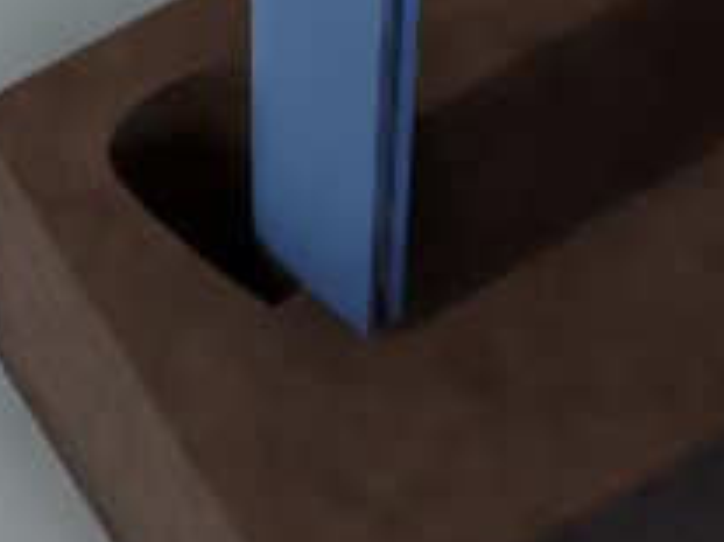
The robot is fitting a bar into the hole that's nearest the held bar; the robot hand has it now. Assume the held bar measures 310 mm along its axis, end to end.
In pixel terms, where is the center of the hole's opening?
[231, 187]
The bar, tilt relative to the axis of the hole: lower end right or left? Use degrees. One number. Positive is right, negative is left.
1.1
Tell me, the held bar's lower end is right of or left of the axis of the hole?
right
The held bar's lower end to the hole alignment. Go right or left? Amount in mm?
7.1 mm left
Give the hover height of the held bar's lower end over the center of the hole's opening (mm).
2.6
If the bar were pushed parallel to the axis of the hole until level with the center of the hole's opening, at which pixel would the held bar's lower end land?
[333, 267]
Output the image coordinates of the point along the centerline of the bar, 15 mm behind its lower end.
[337, 157]
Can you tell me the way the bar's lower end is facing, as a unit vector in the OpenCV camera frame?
[-0.02, 0.41, 0.91]
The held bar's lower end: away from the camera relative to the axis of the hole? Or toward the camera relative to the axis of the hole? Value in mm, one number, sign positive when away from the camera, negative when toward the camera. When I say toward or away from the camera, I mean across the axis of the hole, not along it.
-5.5
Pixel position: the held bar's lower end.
[334, 252]
